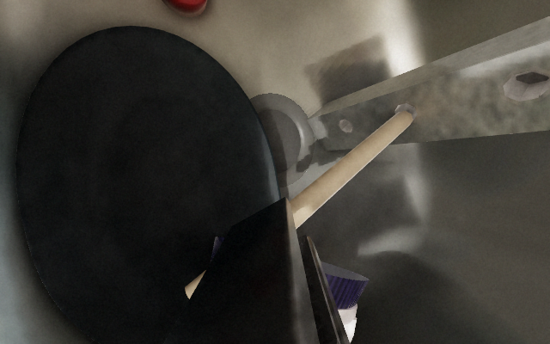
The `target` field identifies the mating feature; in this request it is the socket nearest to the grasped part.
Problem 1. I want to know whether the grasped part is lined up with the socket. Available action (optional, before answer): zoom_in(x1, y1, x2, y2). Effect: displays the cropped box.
zoom_in(360, 80, 460, 180)
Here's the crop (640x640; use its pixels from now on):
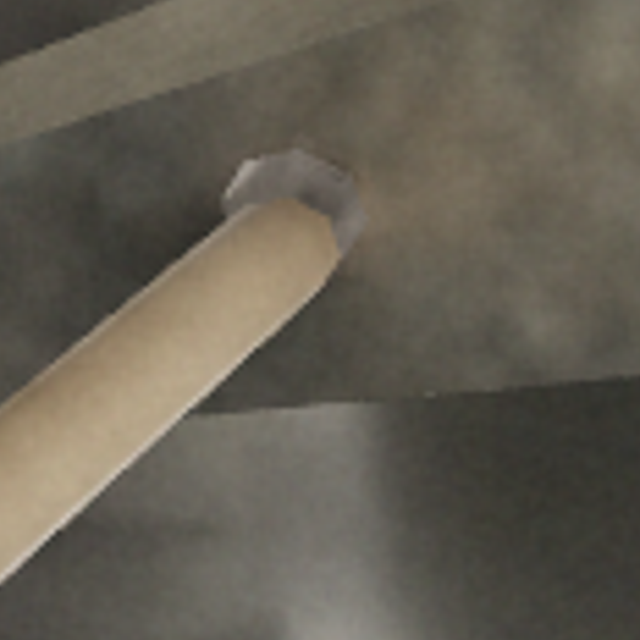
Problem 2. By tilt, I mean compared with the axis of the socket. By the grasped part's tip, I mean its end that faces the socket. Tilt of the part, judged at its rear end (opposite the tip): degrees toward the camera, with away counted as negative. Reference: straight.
5.7°
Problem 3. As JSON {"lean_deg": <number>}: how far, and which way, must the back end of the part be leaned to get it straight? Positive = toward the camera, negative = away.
{"lean_deg": -5.7}
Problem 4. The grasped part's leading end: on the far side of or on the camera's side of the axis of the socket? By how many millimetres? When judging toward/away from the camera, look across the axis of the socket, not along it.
2.7 mm to the far side
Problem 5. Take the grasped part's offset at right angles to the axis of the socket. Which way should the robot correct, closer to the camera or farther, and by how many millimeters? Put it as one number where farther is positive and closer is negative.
-2.7 mm
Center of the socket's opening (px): (292,212)
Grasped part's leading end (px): (280,249)
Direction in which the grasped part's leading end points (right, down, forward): [0.74, -0.53, 0.42]
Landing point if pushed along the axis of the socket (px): (289,239)
